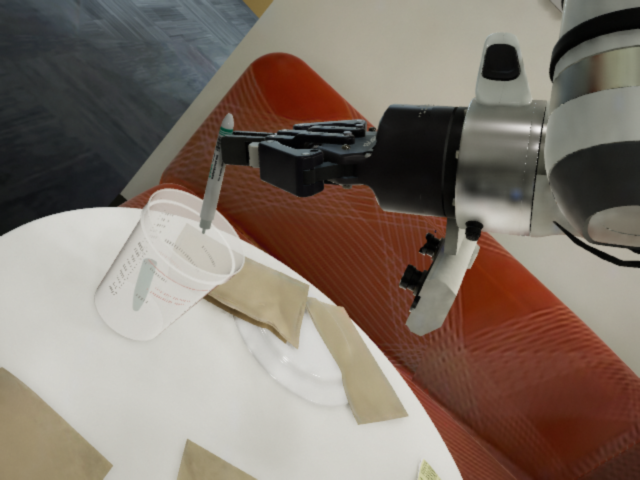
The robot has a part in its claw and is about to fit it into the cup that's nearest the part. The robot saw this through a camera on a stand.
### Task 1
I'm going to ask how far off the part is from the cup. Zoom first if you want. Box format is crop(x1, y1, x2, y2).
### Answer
crop(140, 160, 320, 340)
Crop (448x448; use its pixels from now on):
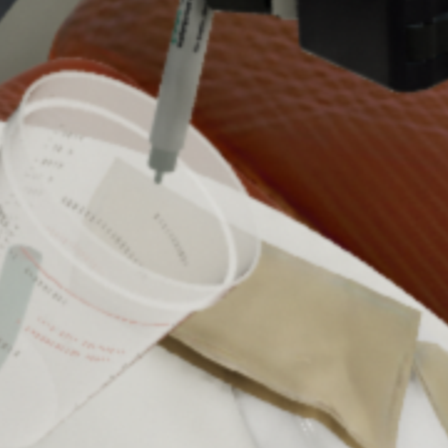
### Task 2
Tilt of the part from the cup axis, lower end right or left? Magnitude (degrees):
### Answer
25° right
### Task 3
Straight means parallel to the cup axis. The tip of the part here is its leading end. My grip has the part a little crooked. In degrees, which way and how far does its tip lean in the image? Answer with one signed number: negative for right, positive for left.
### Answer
-25°
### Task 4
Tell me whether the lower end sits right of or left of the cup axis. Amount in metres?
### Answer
0.0042 m right
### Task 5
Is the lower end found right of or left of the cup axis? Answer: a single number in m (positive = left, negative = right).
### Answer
-0.0042
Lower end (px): (157, 183)
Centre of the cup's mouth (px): (146, 176)
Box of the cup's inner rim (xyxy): [24, 74, 258, 284]
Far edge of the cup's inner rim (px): (190, 126)
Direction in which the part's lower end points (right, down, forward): [-0.27, 0.87, 0.42]
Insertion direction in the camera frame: [-0.65, 0.64, 0.41]
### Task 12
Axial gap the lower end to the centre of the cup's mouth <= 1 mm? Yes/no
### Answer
Yes
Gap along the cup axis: 0.0004 m
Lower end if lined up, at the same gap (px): (147, 175)
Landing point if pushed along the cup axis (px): (156, 184)
